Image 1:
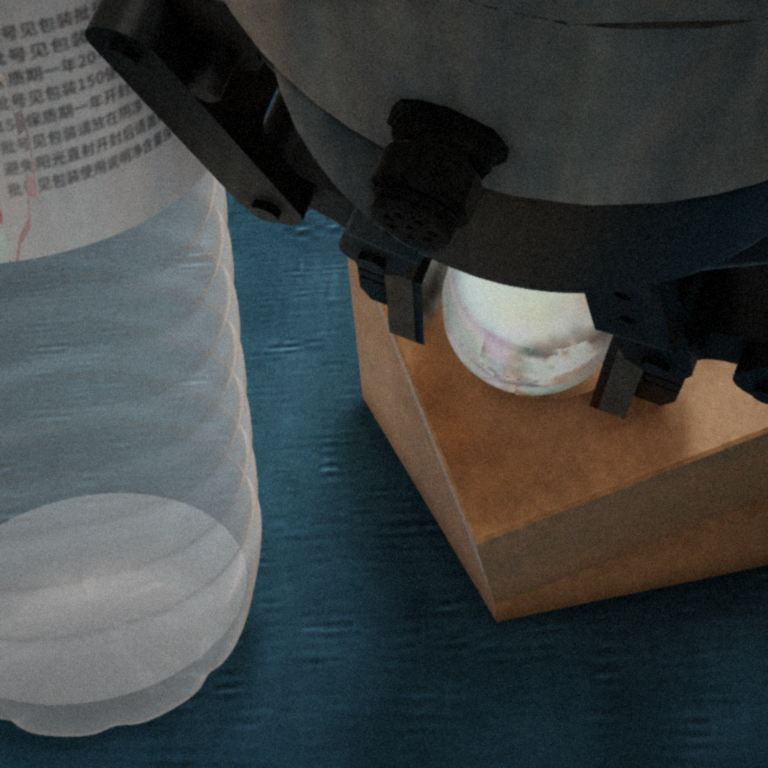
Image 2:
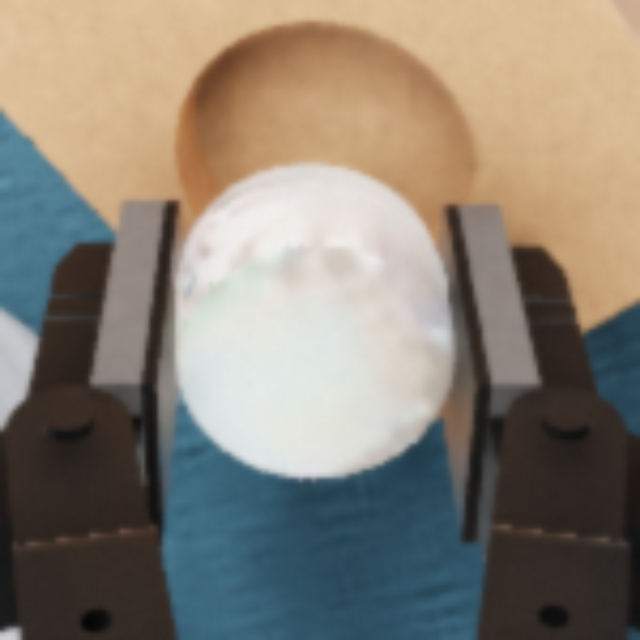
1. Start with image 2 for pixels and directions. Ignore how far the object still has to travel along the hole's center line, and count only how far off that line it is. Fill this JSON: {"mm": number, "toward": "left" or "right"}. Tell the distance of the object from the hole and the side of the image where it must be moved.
{"mm": 2.7, "toward": "left"}
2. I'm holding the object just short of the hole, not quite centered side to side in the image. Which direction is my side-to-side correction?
Leftward.
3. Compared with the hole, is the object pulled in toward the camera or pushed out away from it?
Pushed out
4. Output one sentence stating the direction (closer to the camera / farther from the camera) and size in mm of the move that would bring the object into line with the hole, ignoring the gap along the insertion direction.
Move it 8.5 mm closer to the camera.
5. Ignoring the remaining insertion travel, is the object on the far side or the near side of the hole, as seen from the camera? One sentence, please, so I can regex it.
It is on the far side.
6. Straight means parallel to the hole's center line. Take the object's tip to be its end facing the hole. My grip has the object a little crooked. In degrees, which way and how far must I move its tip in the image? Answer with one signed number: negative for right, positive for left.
-9.6°
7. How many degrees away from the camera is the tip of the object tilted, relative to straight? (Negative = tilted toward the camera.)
5.5°
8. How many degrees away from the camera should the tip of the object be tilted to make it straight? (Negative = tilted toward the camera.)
-5.5°
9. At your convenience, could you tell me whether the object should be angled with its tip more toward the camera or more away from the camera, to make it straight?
Toward
